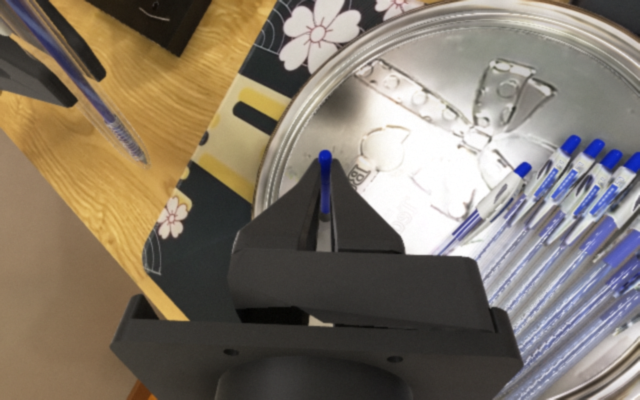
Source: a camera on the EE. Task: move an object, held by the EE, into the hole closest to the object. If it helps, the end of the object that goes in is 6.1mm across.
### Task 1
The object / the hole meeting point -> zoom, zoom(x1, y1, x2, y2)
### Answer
zoom(280, 150, 380, 250)
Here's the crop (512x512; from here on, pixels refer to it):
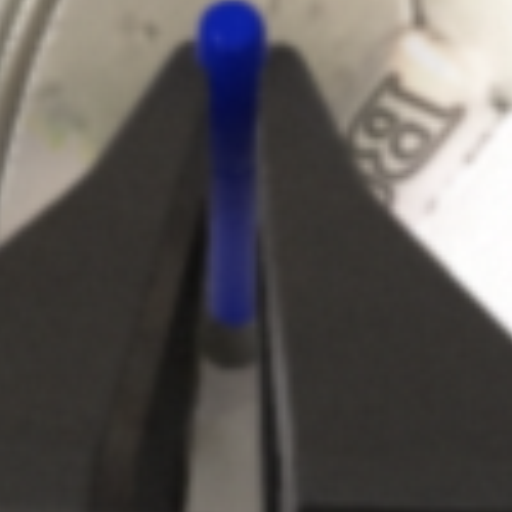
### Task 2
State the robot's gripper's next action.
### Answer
Swing the object's back end 6.0 deg to the right and 10.2 deg further from the camera, pivoting on its leading end. Move the object 0.5 mm to the right and 1.9 mm nearer to the camera. Then guide it straight in.
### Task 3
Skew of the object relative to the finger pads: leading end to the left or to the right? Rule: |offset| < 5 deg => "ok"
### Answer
ok
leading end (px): (236,302)
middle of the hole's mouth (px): (231,343)
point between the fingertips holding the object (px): (237,96)
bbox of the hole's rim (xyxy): [200, 317, 262, 370]
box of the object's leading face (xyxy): [209, 277, 263, 327]
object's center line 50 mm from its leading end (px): (232,58)
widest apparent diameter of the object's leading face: 55 px
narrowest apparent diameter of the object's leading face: 50 px
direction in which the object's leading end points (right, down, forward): [0.02, 0.45, 0.89]
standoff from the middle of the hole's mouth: 5.4 mm
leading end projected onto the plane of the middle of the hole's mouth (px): (230,329)
